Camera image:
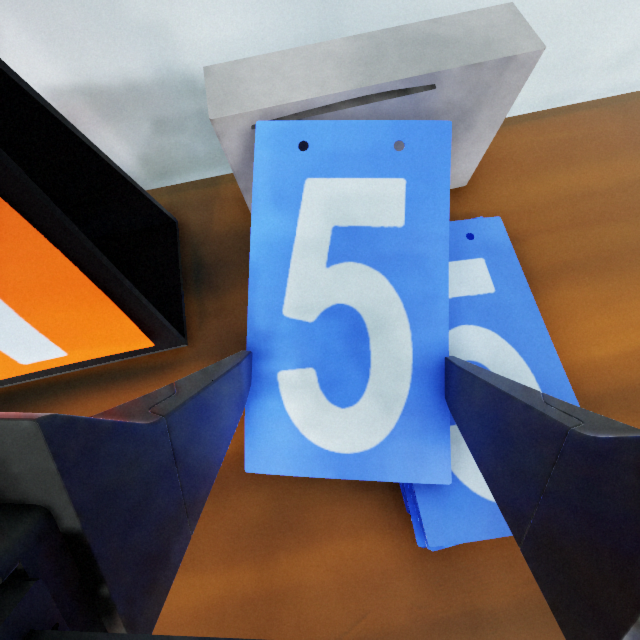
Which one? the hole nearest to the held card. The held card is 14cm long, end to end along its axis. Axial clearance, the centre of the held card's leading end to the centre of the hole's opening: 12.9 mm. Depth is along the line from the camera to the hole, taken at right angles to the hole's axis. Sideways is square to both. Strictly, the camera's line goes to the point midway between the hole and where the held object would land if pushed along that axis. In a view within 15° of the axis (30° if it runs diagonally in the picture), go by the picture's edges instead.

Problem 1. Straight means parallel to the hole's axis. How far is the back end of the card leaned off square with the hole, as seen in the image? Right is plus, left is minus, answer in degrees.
-17.9°
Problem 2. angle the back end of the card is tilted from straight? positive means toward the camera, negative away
-9.3°
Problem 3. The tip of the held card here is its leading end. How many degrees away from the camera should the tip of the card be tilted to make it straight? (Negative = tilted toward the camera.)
9.3°
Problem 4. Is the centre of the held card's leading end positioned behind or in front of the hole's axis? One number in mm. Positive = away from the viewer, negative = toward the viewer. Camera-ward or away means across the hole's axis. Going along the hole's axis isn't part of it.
-3
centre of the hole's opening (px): [343, 104]
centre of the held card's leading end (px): [351, 118]
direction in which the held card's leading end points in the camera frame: [0.02, -1.00, 0.05]
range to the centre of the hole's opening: 14.9 cm
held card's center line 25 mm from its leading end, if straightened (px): [367, 165]
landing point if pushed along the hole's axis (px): [343, 96]
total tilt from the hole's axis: 20.1°
